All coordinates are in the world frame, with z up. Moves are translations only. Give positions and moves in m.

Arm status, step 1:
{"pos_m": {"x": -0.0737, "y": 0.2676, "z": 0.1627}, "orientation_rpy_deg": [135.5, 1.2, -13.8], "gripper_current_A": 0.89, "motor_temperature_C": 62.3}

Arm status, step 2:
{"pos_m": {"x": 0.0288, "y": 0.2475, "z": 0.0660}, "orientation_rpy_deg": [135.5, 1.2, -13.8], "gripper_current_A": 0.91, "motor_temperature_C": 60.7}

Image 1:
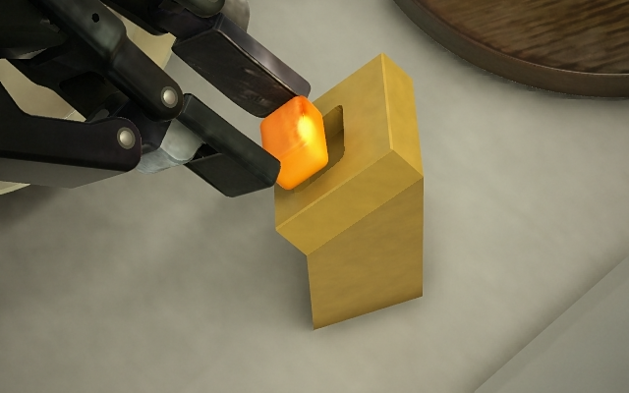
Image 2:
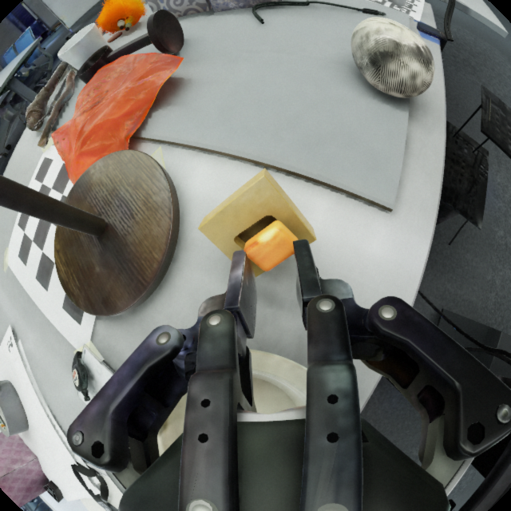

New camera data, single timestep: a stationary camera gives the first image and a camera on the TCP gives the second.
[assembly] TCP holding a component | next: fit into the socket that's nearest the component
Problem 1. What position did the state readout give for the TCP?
{"x": 0.0288, "y": 0.2475, "z": 0.0660}
